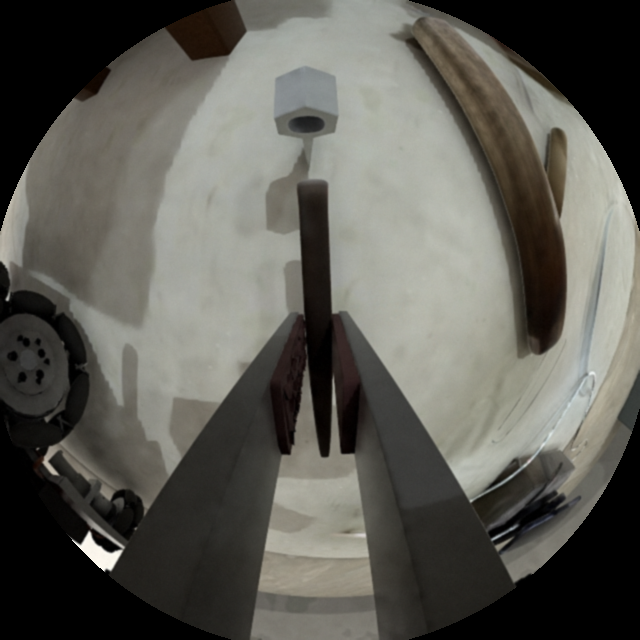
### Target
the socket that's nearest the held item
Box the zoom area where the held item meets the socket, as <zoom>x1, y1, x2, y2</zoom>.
<zoom>150, 60, 410, 320</zoom>
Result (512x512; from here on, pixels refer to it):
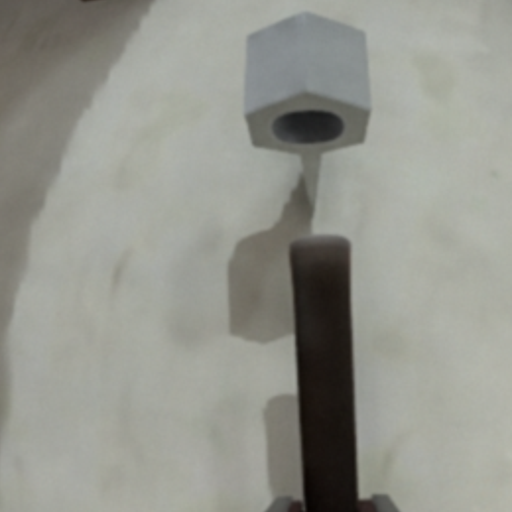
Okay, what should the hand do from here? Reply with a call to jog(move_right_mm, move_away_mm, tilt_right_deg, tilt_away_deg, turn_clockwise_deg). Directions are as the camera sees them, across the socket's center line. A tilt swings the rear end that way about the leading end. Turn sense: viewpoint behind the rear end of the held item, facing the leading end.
jog(-1.6, 0.1, -1, -1, 0)
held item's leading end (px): [319, 239]
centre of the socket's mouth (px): [308, 128]
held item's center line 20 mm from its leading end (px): [324, 344]
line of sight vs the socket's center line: 58°
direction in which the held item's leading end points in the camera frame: [-0.04, -0.95, -0.31]
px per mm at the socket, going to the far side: 2.5
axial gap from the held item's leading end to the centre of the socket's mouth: 25 mm
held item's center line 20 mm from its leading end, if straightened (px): [322, 344]
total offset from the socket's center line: 2 mm
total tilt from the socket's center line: 1°
